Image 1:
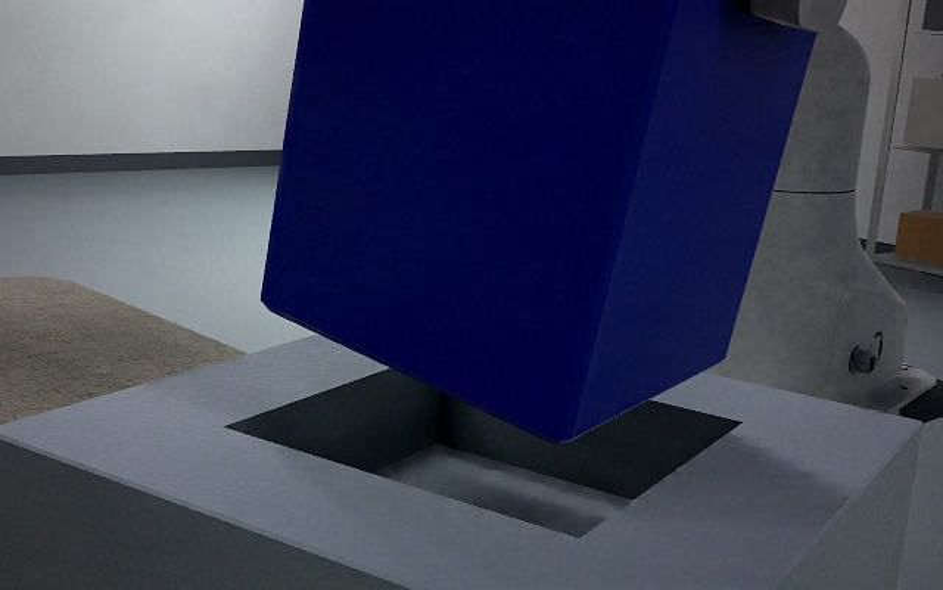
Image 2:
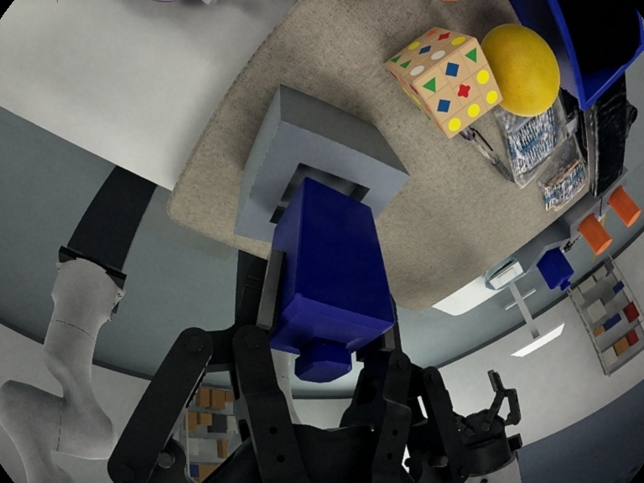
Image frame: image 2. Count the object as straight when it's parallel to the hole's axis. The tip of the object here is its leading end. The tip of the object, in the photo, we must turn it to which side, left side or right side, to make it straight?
left
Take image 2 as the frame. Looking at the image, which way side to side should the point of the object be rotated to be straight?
Left
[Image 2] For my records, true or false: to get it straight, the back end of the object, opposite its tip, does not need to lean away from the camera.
False
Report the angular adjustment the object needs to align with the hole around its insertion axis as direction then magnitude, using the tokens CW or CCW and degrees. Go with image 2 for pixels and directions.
CCW 2
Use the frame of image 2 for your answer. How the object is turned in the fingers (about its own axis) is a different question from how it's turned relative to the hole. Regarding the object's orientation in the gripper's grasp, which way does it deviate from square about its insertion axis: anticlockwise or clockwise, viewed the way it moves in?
Clockwise
